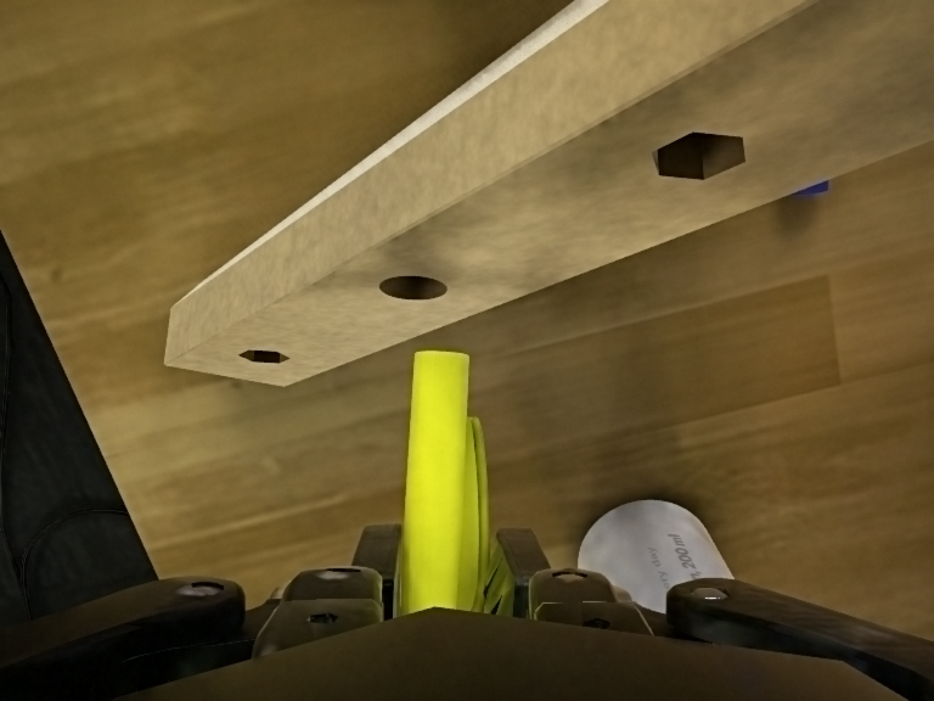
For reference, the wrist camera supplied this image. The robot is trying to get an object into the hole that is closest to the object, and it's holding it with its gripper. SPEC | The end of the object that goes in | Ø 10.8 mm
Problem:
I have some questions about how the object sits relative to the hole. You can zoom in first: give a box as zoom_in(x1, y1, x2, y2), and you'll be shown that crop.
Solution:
zoom_in(230, 230, 600, 600)
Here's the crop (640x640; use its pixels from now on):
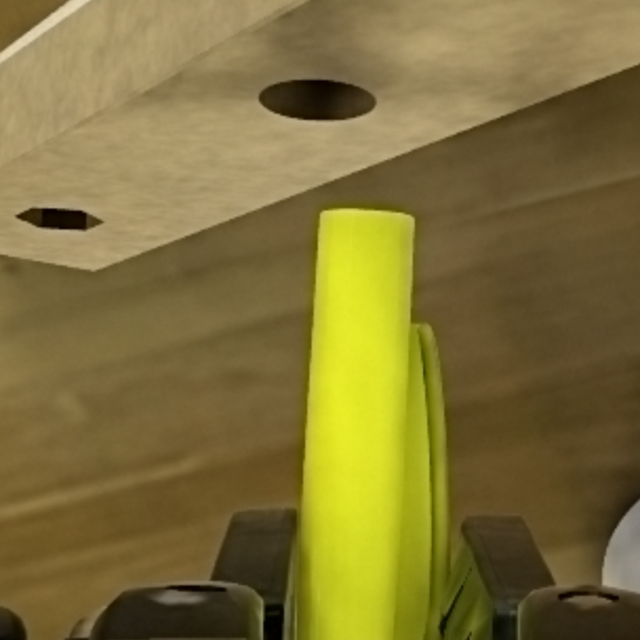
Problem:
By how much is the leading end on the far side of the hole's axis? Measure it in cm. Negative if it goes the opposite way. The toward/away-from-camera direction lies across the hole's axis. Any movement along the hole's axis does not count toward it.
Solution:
-0.43
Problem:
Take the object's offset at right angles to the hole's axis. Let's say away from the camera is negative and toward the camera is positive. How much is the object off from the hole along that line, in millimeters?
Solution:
+4.3 mm
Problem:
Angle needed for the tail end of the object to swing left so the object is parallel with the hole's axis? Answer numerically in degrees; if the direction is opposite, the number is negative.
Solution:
-0.6
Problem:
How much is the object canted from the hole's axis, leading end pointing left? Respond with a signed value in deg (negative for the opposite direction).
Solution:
-0.6
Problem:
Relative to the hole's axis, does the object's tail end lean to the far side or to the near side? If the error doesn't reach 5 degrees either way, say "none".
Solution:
Far side
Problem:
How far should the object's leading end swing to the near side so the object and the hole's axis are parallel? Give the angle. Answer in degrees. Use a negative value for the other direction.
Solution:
-10.0
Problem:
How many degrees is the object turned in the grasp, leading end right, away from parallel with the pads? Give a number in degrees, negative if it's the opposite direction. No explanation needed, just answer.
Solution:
1.6
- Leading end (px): (367, 214)
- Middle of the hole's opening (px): (317, 101)
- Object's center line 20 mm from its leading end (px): (359, 392)
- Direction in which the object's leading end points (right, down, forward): [0.04, -0.99, 0.11]
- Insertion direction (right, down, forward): [0.02, -0.96, 0.28]
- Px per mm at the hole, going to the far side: 3.0
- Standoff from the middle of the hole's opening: 1.50 cm
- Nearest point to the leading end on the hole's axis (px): (312, 222)
